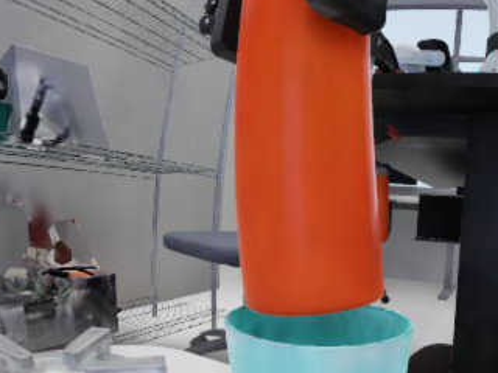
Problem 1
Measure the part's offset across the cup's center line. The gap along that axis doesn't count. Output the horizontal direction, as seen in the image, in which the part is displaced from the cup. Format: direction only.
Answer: left
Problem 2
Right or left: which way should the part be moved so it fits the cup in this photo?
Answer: right
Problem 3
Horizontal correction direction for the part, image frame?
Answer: right
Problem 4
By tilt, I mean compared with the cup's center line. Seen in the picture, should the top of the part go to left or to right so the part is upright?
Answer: right
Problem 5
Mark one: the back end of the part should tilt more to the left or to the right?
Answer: right
